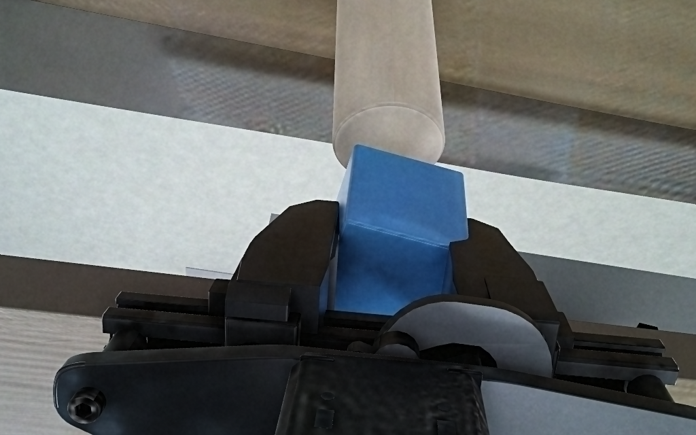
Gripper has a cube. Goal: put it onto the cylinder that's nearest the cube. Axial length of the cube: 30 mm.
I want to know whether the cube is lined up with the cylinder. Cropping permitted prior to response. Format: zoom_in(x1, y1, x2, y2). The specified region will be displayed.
zoom_in(180, 30, 570, 420)
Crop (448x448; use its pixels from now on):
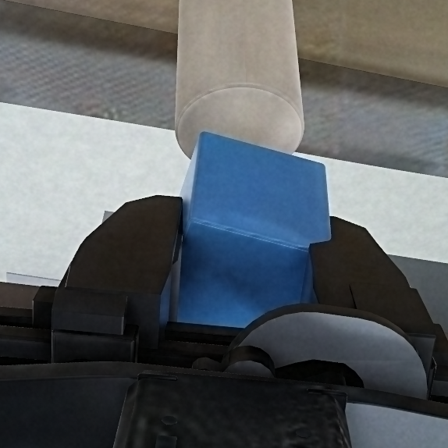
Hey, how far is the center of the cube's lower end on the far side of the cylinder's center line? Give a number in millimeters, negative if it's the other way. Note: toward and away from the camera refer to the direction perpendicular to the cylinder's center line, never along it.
0.0
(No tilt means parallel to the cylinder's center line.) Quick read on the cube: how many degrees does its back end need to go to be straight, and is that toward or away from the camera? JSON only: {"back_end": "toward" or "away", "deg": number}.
{"back_end": "away", "deg": 14}
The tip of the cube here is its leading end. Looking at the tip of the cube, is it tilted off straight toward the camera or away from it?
Away
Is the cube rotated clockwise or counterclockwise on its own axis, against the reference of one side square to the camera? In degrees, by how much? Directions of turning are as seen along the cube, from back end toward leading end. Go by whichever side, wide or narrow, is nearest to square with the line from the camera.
Clockwise, 15°
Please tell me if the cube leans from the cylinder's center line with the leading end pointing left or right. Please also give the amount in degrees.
Right, 3°
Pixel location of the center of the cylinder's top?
[239, 134]
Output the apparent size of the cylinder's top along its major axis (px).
129 px
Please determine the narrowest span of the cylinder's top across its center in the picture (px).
91 px
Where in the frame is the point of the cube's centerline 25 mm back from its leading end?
[240, 276]
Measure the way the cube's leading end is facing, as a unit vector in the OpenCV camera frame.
[0.08, -0.60, 0.79]
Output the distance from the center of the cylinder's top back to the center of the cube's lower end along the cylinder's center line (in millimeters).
19.6 mm
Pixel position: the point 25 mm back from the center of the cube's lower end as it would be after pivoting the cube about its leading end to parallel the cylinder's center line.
[247, 296]
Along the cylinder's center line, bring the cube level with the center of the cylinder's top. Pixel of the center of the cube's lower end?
[241, 133]
